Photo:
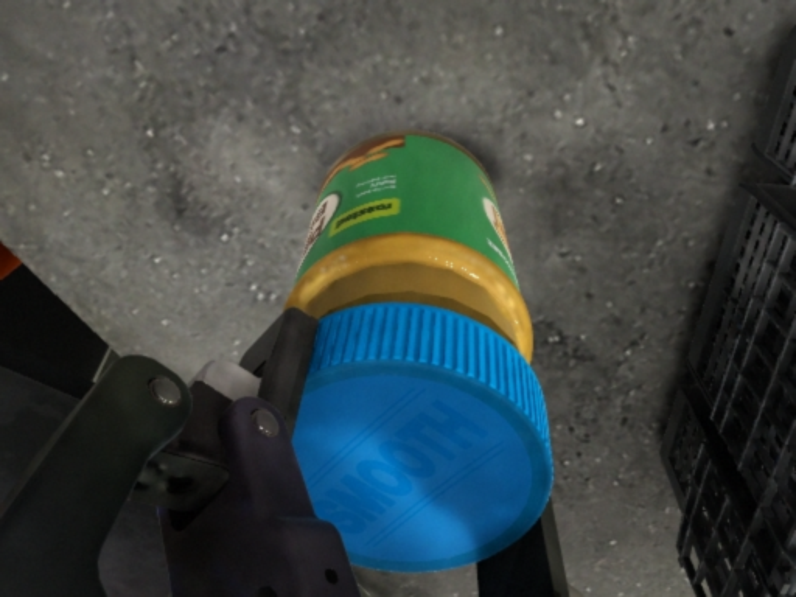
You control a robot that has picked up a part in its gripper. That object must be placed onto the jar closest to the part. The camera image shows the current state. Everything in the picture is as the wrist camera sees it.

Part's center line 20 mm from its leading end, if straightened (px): (401, 473)
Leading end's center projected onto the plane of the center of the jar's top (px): (403, 399)
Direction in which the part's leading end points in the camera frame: [0.08, -0.56, 0.82]
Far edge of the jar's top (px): (403, 492)
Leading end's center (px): (402, 417)
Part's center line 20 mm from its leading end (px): (396, 477)
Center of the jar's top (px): (404, 399)
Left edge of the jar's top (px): (277, 397)
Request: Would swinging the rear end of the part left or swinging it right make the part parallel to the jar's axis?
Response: Right
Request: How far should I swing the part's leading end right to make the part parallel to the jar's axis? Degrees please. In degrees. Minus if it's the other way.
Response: -4
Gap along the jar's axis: 7 mm
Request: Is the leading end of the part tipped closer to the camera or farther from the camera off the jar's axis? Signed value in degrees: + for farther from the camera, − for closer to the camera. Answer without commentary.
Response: -4
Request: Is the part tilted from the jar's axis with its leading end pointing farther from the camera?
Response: No
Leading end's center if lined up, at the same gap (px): (404, 417)
